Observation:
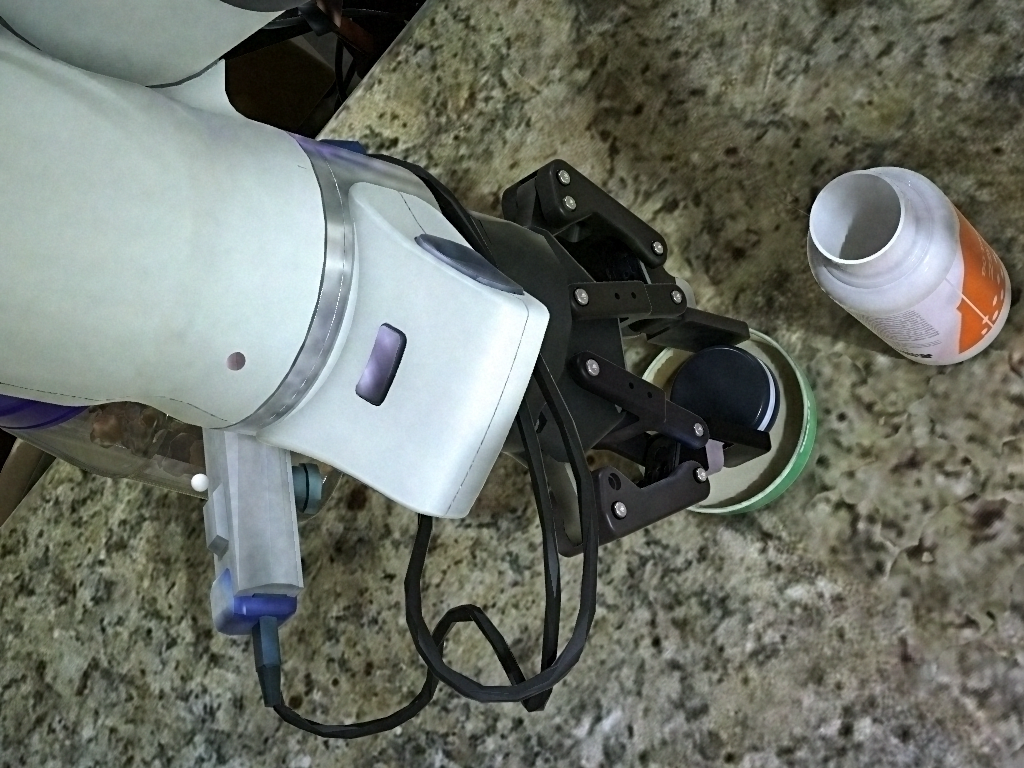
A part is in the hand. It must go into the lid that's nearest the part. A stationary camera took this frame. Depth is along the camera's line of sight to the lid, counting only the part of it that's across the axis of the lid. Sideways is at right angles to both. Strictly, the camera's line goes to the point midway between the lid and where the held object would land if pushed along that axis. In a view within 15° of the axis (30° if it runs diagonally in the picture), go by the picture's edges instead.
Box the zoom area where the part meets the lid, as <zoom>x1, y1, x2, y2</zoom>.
<zoom>500, 240, 910, 650</zoom>
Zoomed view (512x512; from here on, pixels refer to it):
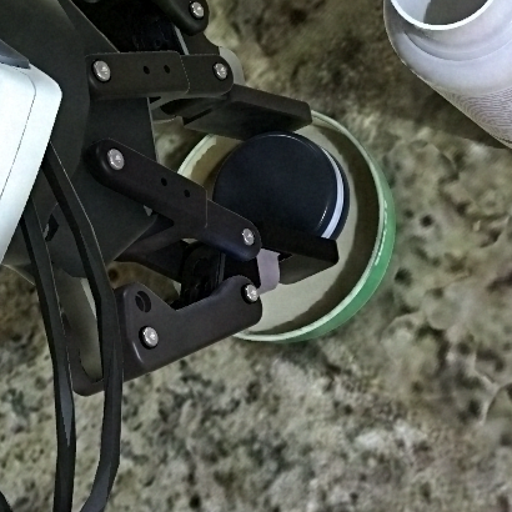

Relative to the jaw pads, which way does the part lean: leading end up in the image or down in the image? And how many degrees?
0°

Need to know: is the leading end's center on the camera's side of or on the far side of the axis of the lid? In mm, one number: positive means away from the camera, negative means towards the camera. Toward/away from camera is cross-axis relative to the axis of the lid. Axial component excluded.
-4.1

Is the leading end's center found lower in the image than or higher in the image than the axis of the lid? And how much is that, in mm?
Higher, 7.5 mm

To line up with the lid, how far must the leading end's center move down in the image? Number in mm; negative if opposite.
+7.5
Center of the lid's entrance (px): (269, 221)
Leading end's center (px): (288, 204)
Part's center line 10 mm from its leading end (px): (275, 197)
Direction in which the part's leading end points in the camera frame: [0.51, 0.23, 0.83]
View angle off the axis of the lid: 26°
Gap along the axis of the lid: 2.2 mm
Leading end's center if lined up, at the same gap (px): (266, 220)
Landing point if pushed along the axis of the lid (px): (291, 206)
